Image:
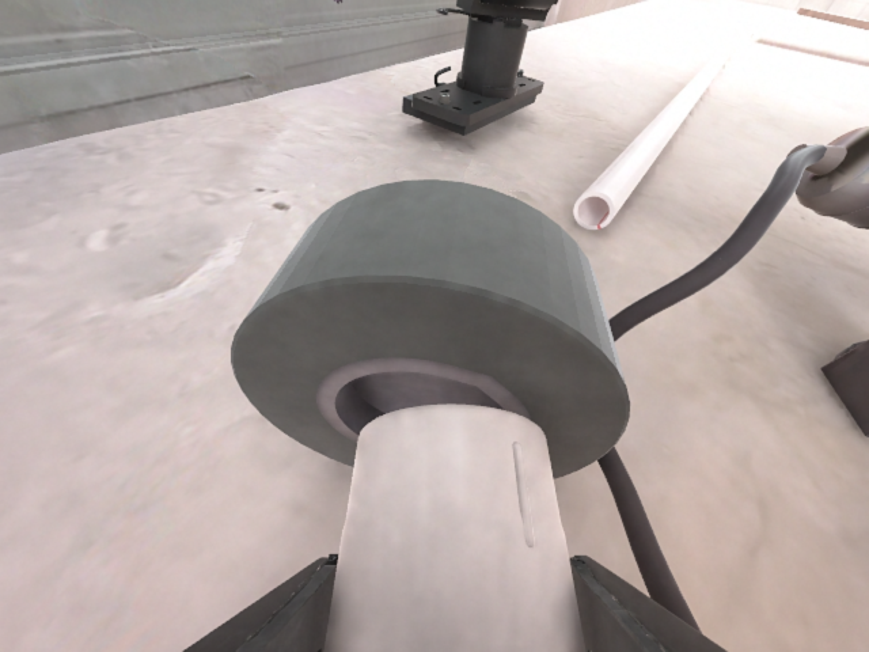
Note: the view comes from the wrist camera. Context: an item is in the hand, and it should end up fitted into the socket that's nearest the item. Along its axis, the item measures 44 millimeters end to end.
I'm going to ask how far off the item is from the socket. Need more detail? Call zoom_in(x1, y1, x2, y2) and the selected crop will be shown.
zoom_in(320, 212, 760, 652)
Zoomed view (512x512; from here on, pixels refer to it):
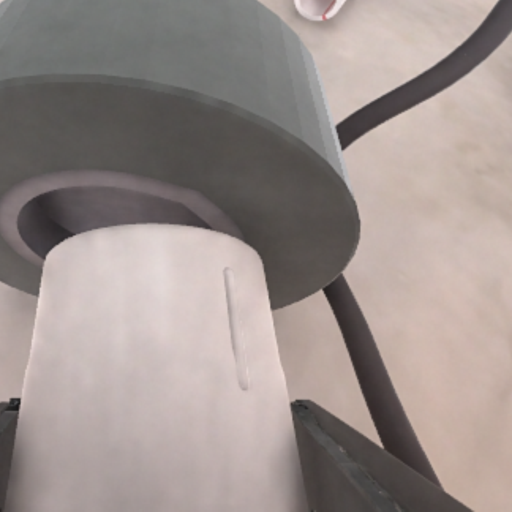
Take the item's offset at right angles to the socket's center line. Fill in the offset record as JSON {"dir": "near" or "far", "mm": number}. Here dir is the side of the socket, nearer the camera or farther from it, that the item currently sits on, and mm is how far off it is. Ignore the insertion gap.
{"dir": "near", "mm": 3.6}
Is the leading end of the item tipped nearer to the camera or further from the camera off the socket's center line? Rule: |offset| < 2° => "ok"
nearer
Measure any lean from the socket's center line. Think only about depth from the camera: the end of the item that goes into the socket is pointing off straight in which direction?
Toward the camera
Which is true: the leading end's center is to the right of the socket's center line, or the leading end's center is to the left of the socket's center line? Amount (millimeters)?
right, 7.5 mm
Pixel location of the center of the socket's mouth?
(117,245)
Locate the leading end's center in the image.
(152,266)
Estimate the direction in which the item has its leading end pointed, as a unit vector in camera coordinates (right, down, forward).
[0.02, -0.80, 0.61]
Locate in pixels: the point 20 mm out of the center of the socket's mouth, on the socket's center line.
(99,348)
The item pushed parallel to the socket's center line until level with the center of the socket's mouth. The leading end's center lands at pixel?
(154,243)
